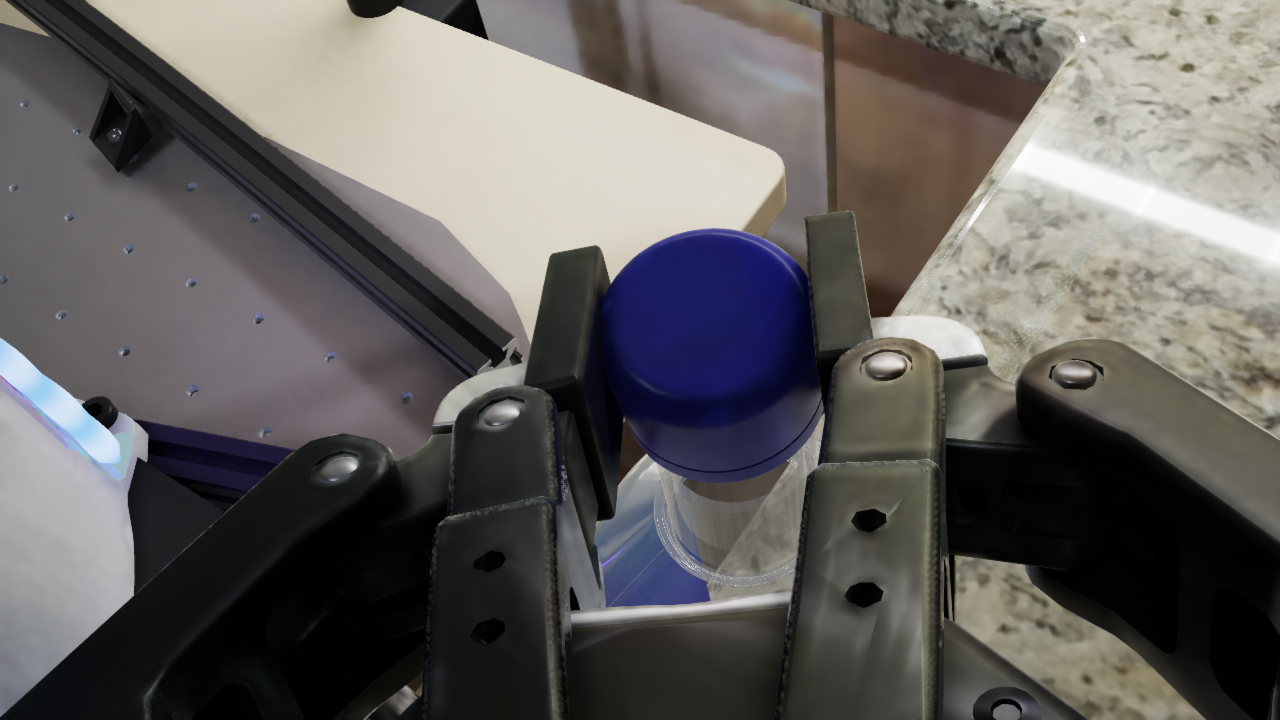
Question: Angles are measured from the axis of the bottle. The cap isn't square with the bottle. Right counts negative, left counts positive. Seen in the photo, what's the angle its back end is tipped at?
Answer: 3°

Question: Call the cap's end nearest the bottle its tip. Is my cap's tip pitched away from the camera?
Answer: Yes.

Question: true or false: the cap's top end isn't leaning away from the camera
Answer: true
